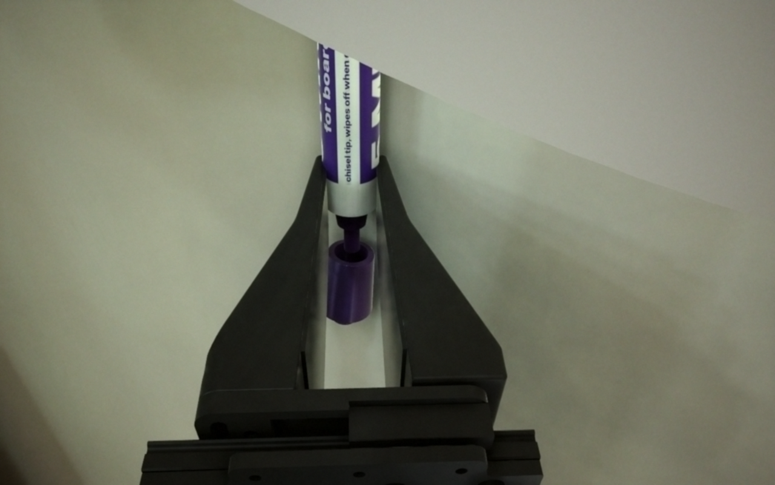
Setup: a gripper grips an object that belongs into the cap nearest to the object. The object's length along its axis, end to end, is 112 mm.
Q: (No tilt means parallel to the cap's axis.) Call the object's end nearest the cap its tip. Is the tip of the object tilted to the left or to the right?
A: The tip is tilted to the right.
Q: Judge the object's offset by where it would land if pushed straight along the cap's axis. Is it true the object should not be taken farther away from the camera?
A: No
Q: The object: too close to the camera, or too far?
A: Too close
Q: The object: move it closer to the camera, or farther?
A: Farther
